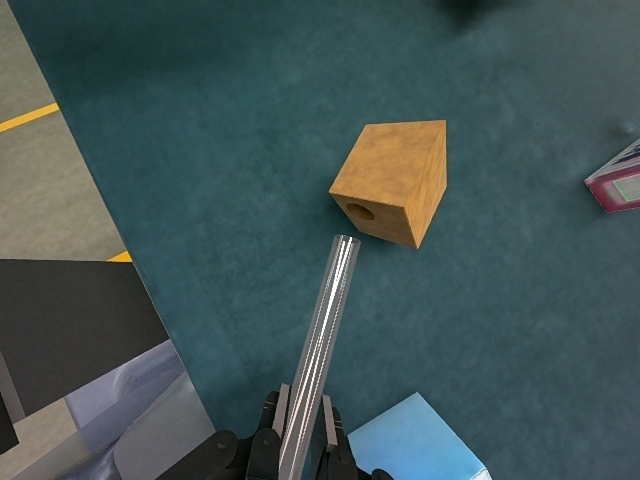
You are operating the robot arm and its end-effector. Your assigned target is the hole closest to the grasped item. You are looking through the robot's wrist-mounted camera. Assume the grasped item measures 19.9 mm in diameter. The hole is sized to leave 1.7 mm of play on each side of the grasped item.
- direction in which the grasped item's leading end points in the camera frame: [0.28, -0.94, 0.18]
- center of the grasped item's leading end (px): (347, 239)
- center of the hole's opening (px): (360, 212)
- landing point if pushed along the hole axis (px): (360, 213)
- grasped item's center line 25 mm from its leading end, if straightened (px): (331, 269)
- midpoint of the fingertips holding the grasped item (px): (300, 411)

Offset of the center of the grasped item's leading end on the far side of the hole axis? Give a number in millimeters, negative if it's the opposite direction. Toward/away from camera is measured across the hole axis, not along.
2
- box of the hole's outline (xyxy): [346, 203, 375, 220]
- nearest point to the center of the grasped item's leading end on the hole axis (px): (346, 237)
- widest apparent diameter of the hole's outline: 32 px
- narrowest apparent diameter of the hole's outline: 11 px
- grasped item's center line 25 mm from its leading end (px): (338, 272)

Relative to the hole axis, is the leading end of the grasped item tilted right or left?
left
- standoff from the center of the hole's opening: 22 mm
